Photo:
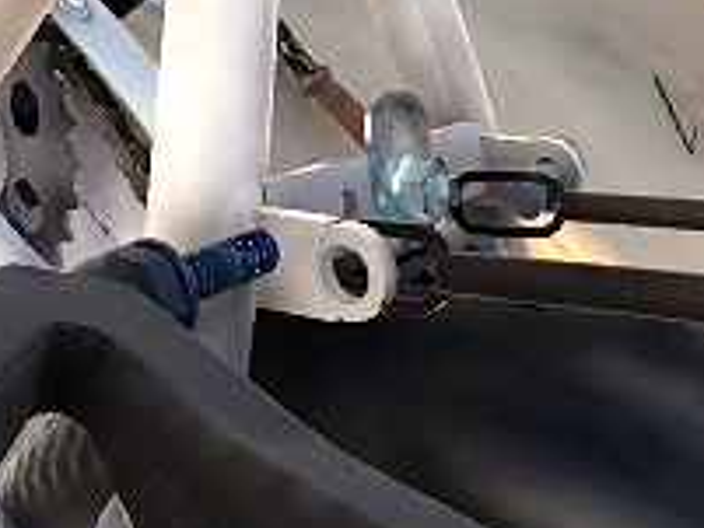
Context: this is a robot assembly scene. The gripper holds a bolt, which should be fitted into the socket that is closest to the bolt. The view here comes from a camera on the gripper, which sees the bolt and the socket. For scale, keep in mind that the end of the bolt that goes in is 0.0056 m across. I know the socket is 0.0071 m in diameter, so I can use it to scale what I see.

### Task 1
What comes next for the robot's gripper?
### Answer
Shift the bolt 7 mm down in the image and 6 mm toward the camera. Then slide it straight in.
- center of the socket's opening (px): [344, 274]
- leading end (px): [261, 251]
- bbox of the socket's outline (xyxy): [320, 245, 368, 303]
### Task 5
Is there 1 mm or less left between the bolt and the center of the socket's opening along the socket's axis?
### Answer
no
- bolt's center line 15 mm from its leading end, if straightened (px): [174, 283]
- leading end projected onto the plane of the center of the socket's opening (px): [287, 240]
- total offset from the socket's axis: 9 mm
